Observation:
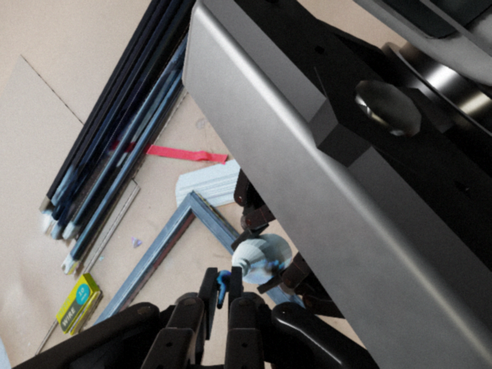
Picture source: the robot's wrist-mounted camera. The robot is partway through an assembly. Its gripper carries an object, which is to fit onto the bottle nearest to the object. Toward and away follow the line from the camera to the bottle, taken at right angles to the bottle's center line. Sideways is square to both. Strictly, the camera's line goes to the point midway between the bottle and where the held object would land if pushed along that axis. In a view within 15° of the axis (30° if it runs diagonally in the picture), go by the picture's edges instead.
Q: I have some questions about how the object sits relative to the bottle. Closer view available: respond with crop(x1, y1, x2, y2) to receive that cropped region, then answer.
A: crop(180, 240, 280, 340)
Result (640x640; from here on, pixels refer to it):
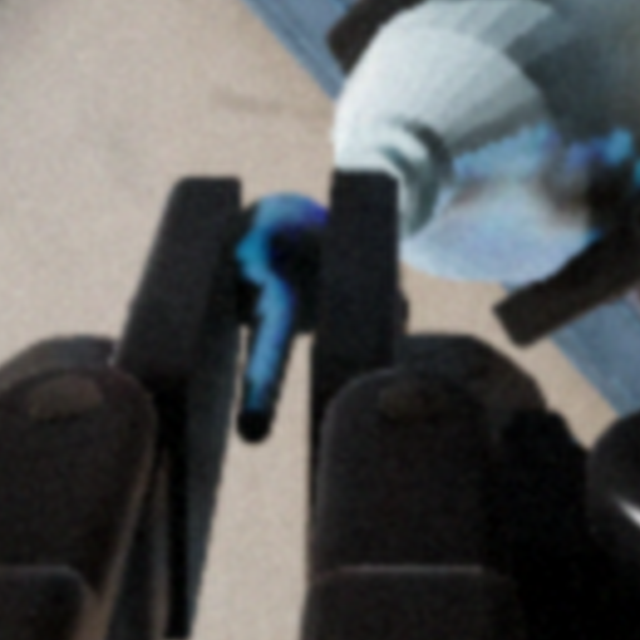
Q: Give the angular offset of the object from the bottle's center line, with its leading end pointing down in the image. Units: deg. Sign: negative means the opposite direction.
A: -18
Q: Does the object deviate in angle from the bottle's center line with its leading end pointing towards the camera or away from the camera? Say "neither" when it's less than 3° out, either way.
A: Away
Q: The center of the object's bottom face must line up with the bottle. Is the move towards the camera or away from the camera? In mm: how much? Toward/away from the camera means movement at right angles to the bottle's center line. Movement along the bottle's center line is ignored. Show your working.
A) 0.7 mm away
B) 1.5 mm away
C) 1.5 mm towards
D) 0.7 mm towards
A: Leading end at [285, 257], bottle at [368, 192]
Gap along the axis ≈ 17.8 mm
Pushed straight on, it lands at [365, 214]
Its miss has a component of 12.1 px away from the camera
Scale that way ≈ 8.05 px/mm
Offset = 12.1 / 8.05 = 1.5 mm
So: C
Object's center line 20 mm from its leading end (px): [263, 352]
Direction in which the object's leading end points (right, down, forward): [0.01, -0.03, 1.00]
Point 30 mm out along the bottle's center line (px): [224, 266]
